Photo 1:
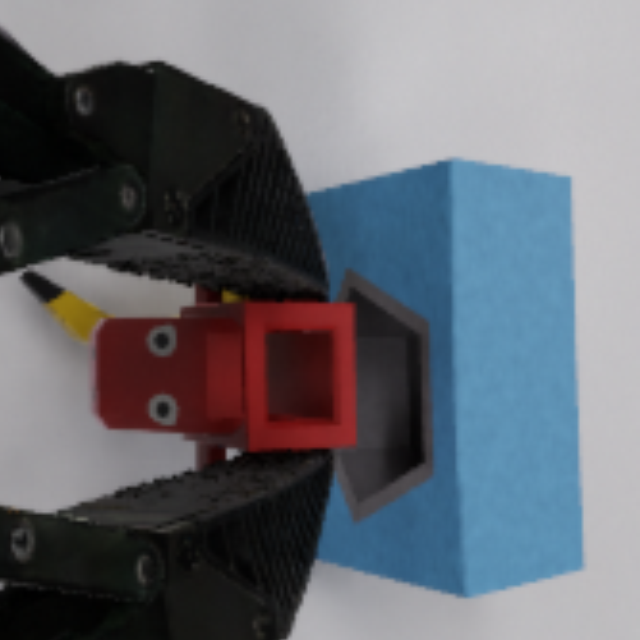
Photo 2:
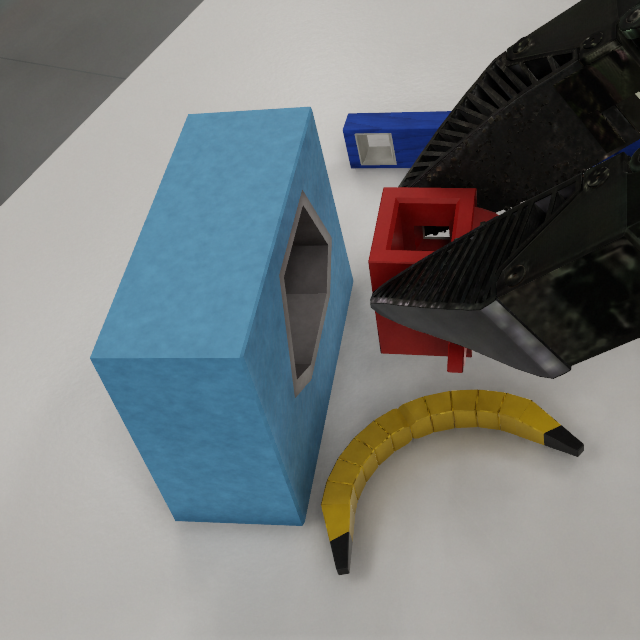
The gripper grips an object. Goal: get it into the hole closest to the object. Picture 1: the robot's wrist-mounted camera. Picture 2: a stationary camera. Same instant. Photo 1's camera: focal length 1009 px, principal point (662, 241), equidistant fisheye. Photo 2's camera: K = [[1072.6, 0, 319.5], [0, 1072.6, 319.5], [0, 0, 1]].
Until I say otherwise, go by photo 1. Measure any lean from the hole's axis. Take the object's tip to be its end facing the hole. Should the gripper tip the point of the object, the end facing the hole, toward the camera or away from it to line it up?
Away from it

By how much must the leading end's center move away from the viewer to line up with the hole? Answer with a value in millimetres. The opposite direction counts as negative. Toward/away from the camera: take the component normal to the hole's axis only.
11.0

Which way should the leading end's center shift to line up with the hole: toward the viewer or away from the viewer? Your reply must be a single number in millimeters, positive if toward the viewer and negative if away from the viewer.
-11.0
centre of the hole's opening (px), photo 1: (375, 397)
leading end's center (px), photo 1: (314, 373)
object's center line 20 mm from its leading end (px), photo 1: (228, 374)
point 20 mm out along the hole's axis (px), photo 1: (303, 400)
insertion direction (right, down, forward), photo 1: [0.61, 0.06, 0.79]
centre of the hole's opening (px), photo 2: (306, 285)
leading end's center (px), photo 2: (381, 271)
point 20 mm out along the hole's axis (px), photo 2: (377, 284)
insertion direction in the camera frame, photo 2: [-0.97, 0.01, 0.25]
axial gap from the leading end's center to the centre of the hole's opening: 23.7 mm
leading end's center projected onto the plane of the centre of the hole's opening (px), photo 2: (294, 273)
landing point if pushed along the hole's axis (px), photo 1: (403, 371)
